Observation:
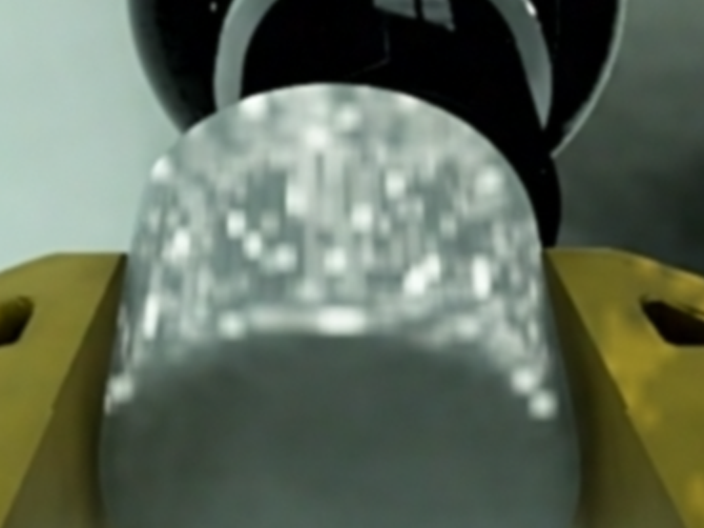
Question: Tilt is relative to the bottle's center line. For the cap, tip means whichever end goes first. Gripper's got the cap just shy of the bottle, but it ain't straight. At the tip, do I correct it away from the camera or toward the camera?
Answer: Away
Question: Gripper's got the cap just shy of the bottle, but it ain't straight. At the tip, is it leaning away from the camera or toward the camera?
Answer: Toward
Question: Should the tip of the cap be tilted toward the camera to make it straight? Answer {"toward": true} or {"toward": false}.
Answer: {"toward": false}
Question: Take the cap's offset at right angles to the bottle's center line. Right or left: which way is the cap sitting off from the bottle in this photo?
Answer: left
